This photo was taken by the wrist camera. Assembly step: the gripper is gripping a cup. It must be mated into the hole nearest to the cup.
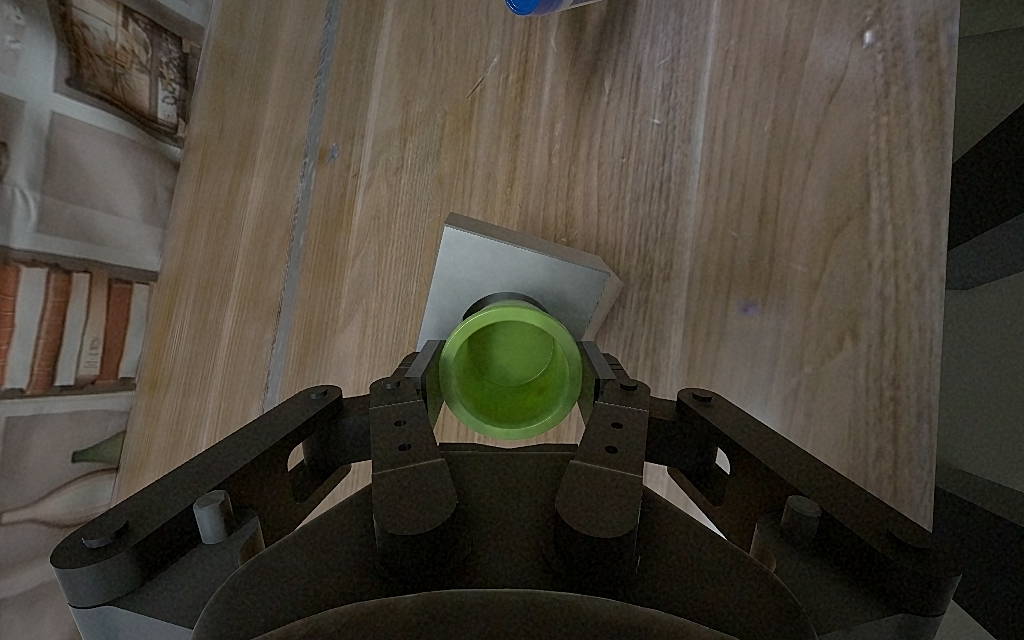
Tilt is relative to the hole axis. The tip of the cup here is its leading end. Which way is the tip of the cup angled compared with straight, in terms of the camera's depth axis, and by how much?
Away from the camera, 10°
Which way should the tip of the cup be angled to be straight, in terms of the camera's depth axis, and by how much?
Toward the camera, 10°
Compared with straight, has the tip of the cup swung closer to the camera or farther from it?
farther
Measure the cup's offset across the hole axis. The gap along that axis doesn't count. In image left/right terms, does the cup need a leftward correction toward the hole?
Yes
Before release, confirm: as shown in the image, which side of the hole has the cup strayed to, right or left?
Right
